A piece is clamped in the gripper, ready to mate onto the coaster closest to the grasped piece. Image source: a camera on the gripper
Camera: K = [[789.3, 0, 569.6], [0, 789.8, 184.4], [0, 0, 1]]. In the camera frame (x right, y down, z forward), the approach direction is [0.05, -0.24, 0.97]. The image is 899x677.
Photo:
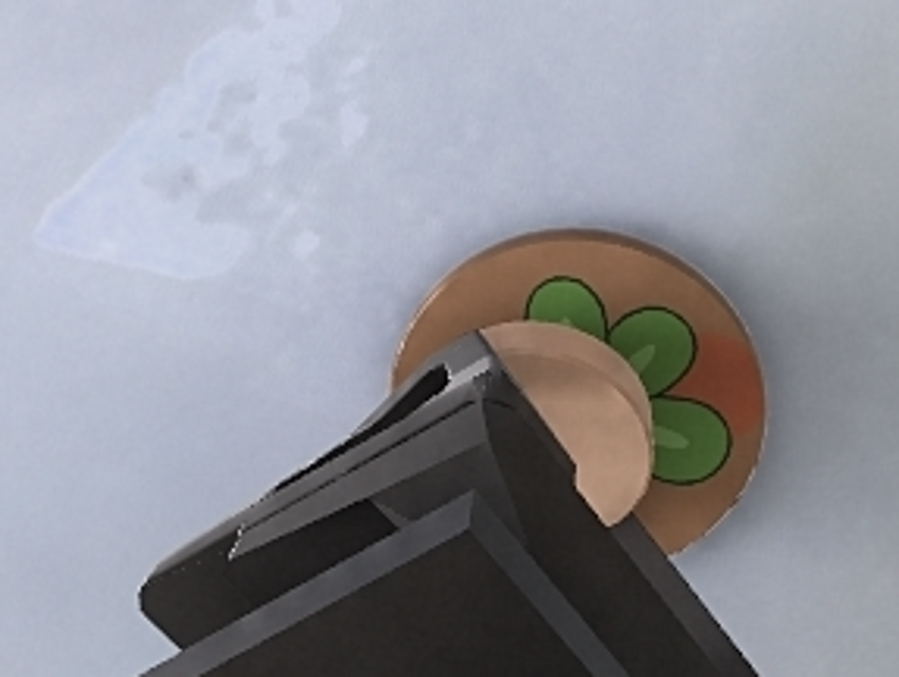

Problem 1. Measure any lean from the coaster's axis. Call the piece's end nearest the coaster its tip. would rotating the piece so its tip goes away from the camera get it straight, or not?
yes
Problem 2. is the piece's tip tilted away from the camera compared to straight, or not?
no
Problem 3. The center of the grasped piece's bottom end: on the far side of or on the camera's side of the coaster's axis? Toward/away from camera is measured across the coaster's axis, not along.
camera's side
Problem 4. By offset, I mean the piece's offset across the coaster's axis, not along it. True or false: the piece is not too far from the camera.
True
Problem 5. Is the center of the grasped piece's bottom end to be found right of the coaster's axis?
no
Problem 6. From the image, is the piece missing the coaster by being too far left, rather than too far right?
Yes
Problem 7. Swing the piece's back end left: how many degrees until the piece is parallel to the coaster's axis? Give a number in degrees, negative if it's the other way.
0
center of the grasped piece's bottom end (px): (536, 418)
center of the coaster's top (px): (575, 417)
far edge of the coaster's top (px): (555, 578)
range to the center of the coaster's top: 21.1 cm
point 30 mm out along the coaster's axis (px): (570, 490)
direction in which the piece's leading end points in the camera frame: [0.07, -0.35, 0.93]
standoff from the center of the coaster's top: 0.58 cm
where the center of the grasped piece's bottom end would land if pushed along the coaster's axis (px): (538, 406)
